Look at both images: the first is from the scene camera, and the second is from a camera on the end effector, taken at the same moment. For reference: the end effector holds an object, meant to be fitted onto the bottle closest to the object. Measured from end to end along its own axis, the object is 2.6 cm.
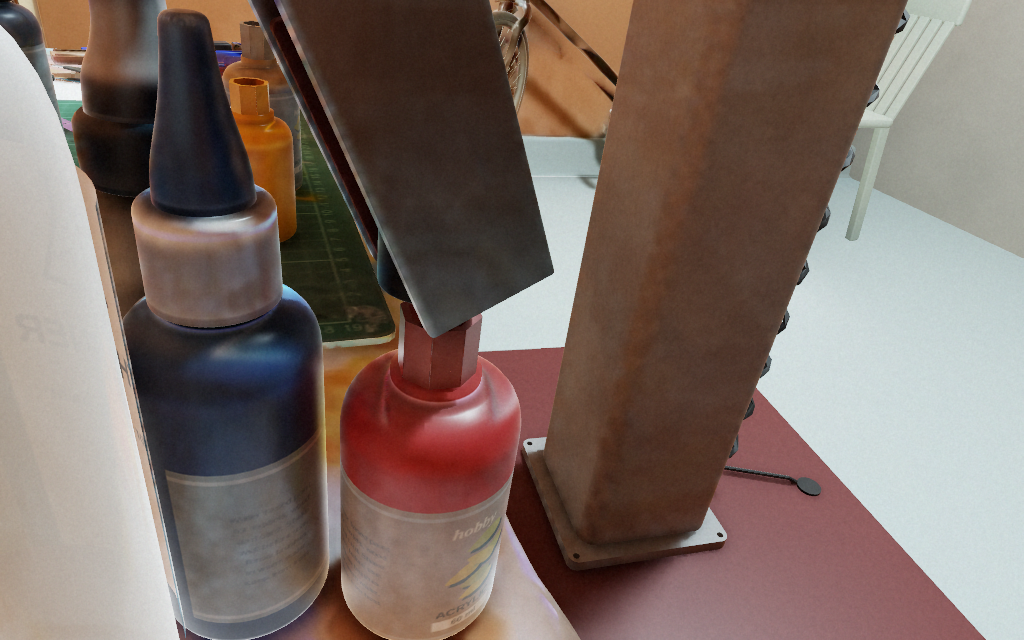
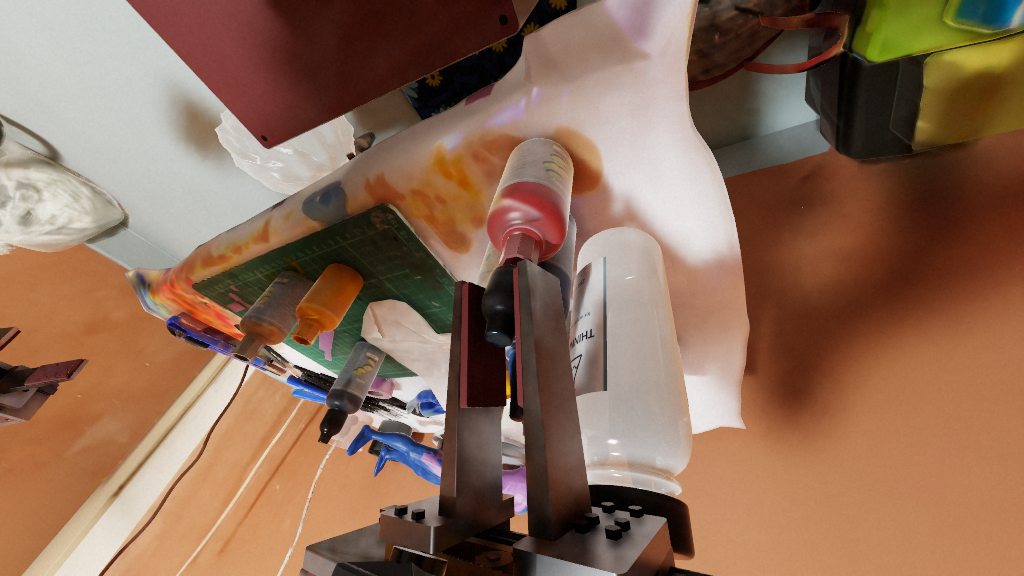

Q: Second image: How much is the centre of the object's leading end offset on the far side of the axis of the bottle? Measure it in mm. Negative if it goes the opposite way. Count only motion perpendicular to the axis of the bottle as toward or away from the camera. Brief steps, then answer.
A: The second image: leading end at (514, 281), bottle at (517, 267)
The first image: leading end at (433, 281), bottle at (441, 310)
Let g be the gap along the axis, d the offset away from the second image's camera, and s the offset to the right in the second image
s ≈ 0.2 mm
In the second image it looks 5.3 mm out along the axis: 0.73 g + 0.69 d = 5.3
In the first image it looks -1.8 mm across the axis (right is positive): -0.95 d - 0.31 s = -1.8
Solving: g = 5.5 mm, d = 1.8 mm
Final answer: 1.8
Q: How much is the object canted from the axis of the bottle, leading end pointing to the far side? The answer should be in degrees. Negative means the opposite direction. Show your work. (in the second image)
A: If it were straight, the object would be seen about 49° from end-on
It's seen about 51° from end-on
Its back end leans 51 - 49 = 2° to the far side, so its leading end points to the near side
Final answer: -2
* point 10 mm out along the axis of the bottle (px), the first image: (445, 260)
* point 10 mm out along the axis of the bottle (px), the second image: (512, 286)
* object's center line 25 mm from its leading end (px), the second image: (499, 337)
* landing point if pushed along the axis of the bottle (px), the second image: (517, 270)
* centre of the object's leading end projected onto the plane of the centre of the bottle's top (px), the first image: (431, 308)
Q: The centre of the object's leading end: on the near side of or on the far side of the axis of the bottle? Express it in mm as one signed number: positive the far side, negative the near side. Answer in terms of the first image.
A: 0.4
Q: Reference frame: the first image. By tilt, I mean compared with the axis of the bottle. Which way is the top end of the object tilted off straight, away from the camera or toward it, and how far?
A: Away from the camera, 2 degrees
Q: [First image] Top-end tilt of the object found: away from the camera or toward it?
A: The top end is tilted 2° away from the camera.
